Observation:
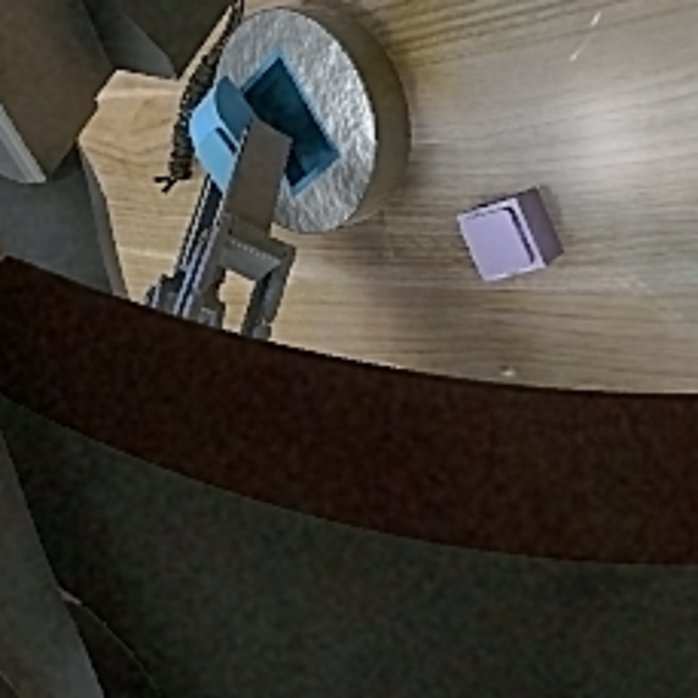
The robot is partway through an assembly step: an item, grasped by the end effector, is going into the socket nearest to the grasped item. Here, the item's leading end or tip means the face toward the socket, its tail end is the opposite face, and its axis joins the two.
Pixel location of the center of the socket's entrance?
(285, 122)
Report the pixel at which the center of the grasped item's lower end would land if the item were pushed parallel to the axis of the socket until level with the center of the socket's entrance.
(261, 126)
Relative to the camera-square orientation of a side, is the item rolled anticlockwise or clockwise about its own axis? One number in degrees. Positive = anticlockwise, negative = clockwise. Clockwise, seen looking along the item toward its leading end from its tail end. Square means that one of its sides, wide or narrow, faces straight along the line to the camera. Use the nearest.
9
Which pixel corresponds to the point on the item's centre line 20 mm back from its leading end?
(214, 146)
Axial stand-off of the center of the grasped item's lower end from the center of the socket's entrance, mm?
12.7 mm
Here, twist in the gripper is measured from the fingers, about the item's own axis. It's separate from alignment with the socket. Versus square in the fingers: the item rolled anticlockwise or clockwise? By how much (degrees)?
Clockwise, 2°
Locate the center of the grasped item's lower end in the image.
(243, 130)
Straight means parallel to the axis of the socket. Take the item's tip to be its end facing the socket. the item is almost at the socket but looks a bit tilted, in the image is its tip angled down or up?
its tip is angled up.
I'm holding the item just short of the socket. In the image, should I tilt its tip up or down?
Down
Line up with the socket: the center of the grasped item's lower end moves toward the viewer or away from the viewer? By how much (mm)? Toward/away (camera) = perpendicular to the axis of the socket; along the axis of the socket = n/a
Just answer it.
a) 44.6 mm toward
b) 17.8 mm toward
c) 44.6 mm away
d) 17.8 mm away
b
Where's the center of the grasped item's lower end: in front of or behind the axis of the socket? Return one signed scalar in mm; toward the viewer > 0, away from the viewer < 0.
-17.8
